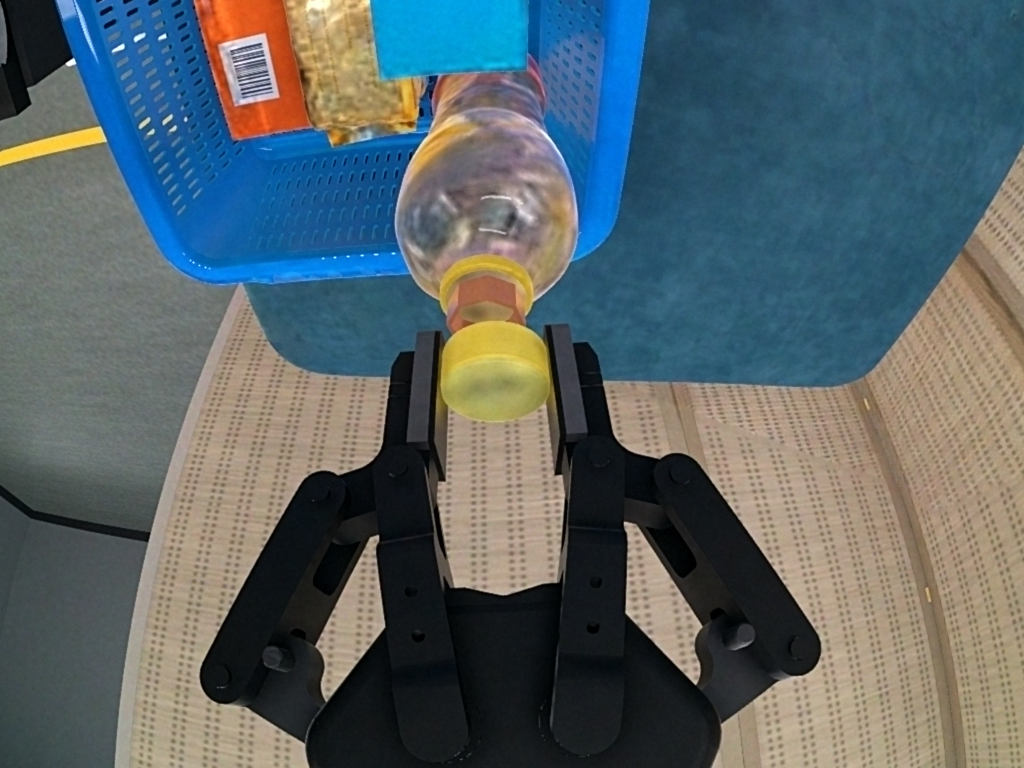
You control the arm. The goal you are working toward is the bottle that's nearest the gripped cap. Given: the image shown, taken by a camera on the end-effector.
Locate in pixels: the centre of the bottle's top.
(486, 325)

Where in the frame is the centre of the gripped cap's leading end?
(494, 354)

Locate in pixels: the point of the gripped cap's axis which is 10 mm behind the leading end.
(495, 383)

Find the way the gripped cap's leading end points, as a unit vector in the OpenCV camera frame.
[-0.03, -0.80, 0.60]

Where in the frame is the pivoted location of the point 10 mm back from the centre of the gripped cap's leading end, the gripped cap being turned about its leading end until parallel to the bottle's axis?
(495, 383)

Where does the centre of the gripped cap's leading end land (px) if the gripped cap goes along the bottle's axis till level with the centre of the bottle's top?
(494, 317)

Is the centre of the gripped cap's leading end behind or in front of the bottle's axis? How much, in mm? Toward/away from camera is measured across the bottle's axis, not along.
4 mm in front

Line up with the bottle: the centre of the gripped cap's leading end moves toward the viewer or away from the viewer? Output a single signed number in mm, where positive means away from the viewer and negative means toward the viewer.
4

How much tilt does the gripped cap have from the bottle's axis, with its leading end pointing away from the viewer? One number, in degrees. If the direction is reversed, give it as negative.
0

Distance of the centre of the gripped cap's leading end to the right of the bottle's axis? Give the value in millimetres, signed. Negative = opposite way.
2

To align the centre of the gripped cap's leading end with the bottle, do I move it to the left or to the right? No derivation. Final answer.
left

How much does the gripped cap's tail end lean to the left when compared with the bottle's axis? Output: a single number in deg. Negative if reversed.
0
